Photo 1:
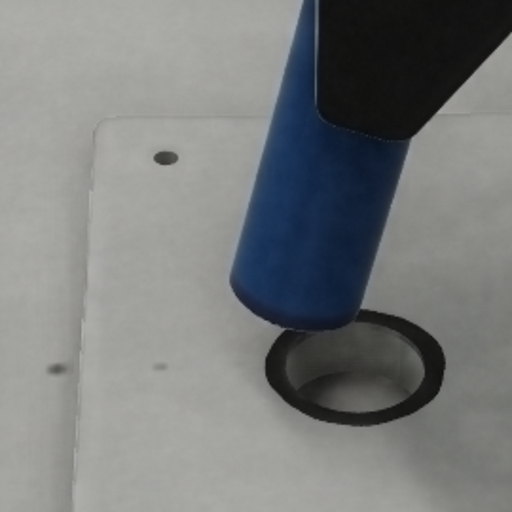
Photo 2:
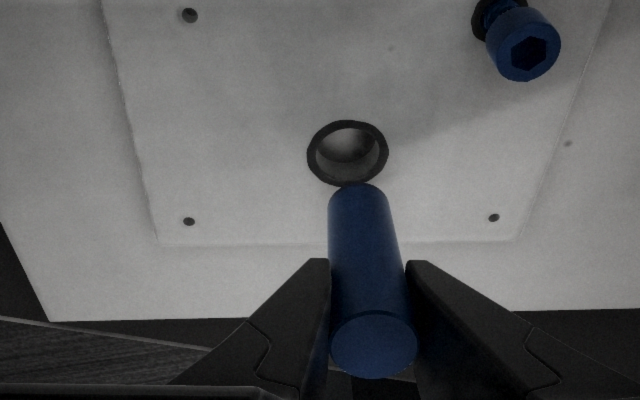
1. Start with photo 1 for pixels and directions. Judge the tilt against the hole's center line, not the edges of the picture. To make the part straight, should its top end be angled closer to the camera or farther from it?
It should be angled closer to the camera.

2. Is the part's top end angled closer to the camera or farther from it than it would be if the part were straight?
It's angled farther from the camera.

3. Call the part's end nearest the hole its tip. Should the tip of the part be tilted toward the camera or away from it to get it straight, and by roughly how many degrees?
Away from the camera, 5°

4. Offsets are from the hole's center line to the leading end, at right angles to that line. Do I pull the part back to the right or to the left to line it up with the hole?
right

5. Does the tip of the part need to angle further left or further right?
Further right

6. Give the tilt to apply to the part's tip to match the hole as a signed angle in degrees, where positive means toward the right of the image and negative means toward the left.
+13°

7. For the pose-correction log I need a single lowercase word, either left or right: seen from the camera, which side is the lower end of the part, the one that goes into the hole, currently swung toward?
left

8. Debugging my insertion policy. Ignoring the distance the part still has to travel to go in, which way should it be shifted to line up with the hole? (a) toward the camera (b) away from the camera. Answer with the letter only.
b
